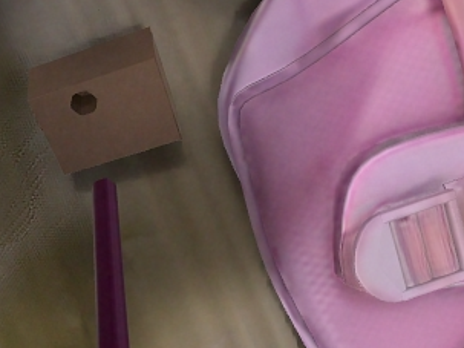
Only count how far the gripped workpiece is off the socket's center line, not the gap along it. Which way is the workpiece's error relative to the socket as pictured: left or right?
Right

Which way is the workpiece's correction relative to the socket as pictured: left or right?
Left

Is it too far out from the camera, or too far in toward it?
Too far out from the camera, 3 mm.

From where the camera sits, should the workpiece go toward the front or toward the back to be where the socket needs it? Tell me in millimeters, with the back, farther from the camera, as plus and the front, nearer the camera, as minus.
-3 mm

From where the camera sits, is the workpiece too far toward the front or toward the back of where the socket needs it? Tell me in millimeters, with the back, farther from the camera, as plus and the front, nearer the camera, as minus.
+3 mm

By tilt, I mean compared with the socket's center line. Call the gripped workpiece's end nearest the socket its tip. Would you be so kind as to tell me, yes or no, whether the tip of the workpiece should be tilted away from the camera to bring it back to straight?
No

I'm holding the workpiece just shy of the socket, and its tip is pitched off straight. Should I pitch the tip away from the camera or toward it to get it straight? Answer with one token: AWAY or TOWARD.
TOWARD

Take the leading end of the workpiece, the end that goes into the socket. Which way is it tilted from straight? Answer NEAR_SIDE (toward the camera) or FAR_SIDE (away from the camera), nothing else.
FAR_SIDE
